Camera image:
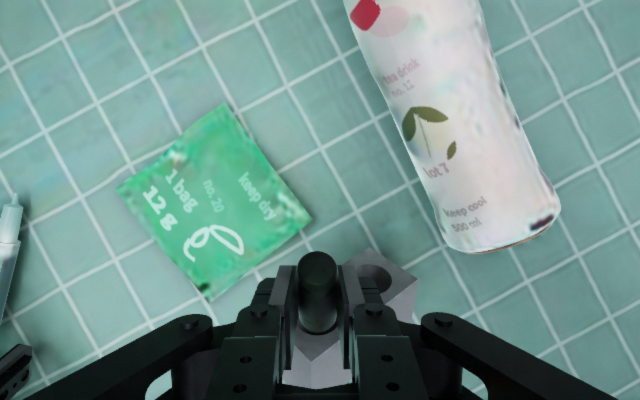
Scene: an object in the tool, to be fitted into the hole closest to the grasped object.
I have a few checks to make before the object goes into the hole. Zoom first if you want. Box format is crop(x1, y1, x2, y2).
crop(200, 130, 470, 400)
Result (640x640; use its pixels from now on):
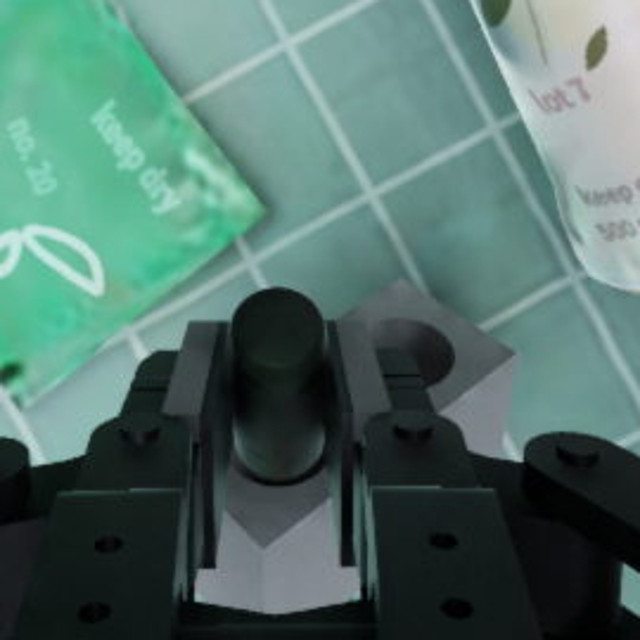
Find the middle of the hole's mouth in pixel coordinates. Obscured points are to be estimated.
(278, 440)
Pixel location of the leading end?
(279, 435)
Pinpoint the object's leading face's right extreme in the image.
(324, 435)
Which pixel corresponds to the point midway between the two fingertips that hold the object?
(277, 393)
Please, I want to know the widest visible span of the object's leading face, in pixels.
90
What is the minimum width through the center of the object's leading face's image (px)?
86
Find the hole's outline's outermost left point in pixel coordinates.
(222, 441)
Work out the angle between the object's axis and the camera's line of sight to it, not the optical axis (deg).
21.7
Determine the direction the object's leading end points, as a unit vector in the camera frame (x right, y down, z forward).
[0.00, 0.61, 0.79]
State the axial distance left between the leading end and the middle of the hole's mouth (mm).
13
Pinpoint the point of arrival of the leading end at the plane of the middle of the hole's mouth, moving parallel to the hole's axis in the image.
(279, 483)
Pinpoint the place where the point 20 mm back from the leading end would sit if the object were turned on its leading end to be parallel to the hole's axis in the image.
(278, 355)
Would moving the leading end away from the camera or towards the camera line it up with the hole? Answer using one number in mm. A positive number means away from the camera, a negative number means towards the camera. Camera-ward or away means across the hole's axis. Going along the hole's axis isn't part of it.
10
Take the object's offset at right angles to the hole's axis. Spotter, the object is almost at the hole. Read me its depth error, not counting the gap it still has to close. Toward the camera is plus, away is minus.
+10 mm
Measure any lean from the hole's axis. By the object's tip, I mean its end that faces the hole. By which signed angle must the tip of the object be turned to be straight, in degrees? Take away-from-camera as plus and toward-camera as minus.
-18.9°
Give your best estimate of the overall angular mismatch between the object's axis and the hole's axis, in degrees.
18.9
